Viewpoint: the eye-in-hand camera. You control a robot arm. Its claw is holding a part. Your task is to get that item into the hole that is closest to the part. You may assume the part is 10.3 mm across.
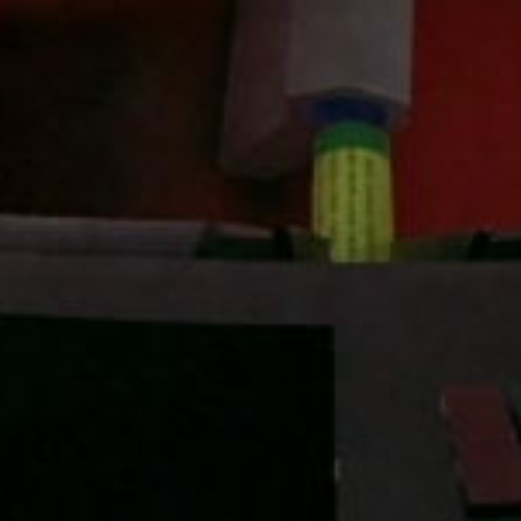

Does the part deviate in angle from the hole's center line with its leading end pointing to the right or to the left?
Left
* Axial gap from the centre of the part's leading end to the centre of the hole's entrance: 2.2 mm
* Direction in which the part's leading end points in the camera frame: [-0.03, -0.82, 0.57]
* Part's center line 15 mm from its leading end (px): [352, 232]
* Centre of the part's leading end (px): [351, 133]
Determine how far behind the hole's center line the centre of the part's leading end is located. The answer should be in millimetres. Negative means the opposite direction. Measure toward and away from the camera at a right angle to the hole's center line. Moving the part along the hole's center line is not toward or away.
1.6
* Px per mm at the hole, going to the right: 7.3
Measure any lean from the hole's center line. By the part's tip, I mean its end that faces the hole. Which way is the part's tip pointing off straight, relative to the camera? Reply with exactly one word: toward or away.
away
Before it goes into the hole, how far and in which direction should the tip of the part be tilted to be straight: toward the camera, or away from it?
9.7° toward the camera
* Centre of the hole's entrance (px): [346, 114]
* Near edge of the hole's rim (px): [347, 97]
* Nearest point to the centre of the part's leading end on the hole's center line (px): [345, 128]
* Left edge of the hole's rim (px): [305, 111]
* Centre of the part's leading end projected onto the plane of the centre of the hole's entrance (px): [352, 118]
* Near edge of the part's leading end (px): [352, 113]
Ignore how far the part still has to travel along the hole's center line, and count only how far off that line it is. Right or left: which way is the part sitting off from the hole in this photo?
right
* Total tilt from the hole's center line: 10.2 degrees
